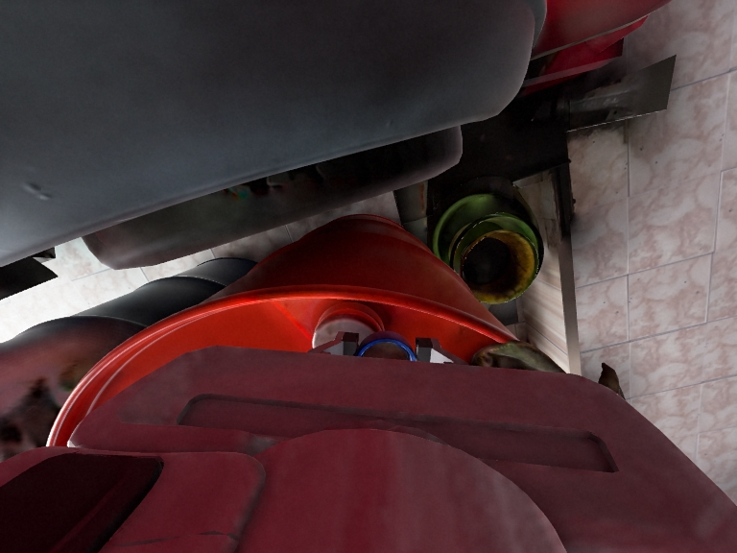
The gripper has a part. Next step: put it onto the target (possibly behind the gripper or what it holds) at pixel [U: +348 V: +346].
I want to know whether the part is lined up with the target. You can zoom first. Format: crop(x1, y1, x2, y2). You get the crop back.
crop(240, 250, 450, 460)
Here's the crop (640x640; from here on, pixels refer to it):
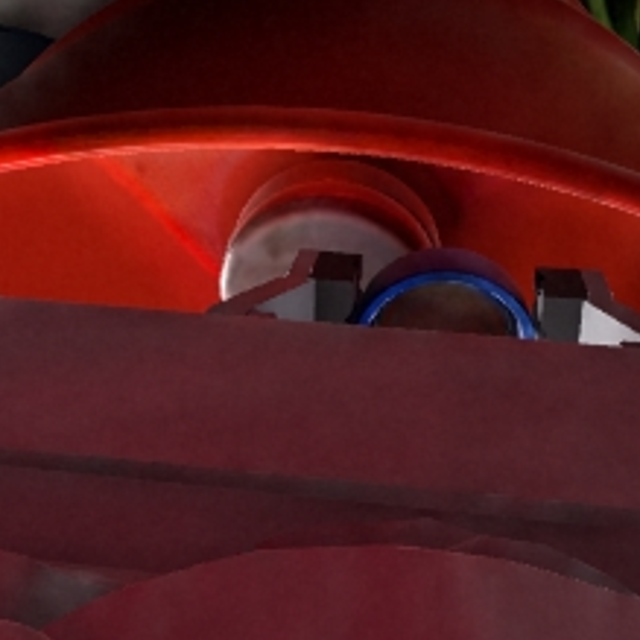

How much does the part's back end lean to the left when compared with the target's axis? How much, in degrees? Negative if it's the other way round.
0
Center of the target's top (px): [329, 293]
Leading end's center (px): [441, 321]
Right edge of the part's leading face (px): [527, 324]
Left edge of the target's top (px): [219, 289]
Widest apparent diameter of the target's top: 218 px
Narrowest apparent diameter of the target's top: 190 px
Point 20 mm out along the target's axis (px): [321, 343]
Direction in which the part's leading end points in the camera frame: [0.01, -0.30, 0.96]
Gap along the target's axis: 10.3 mm
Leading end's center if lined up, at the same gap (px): [325, 318]
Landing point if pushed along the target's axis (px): [439, 296]
